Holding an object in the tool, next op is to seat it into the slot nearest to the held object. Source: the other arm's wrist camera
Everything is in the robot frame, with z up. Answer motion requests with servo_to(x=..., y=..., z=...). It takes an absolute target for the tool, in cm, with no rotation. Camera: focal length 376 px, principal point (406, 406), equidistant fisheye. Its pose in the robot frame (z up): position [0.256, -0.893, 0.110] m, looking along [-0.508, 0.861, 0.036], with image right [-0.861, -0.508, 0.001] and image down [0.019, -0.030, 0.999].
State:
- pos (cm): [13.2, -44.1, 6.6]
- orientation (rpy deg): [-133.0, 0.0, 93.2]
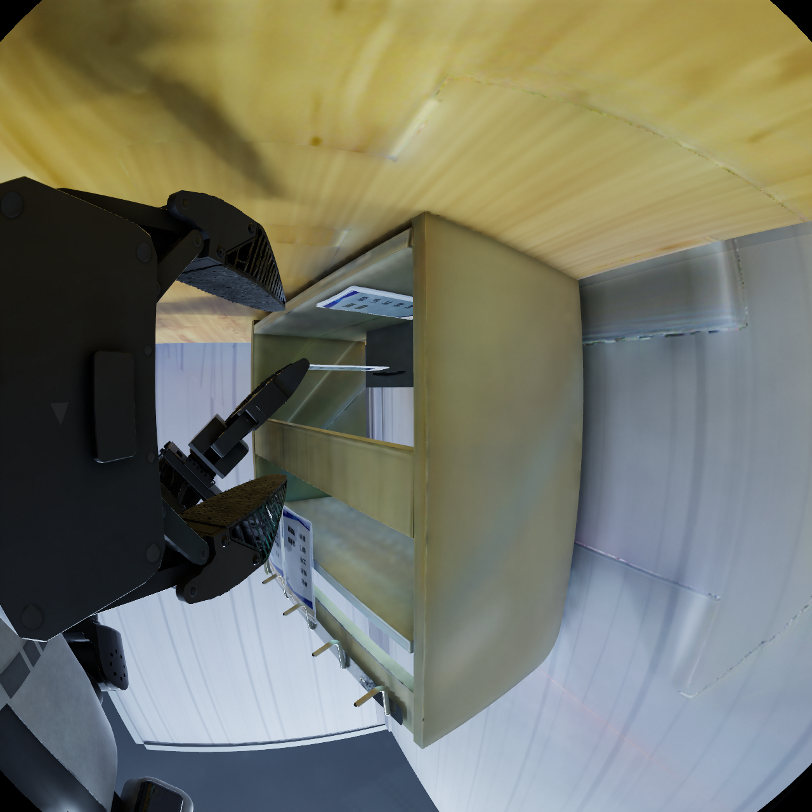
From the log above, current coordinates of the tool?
[13.2, -44.1, 6.6]
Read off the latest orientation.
[-133.0, 0.0, 93.2]
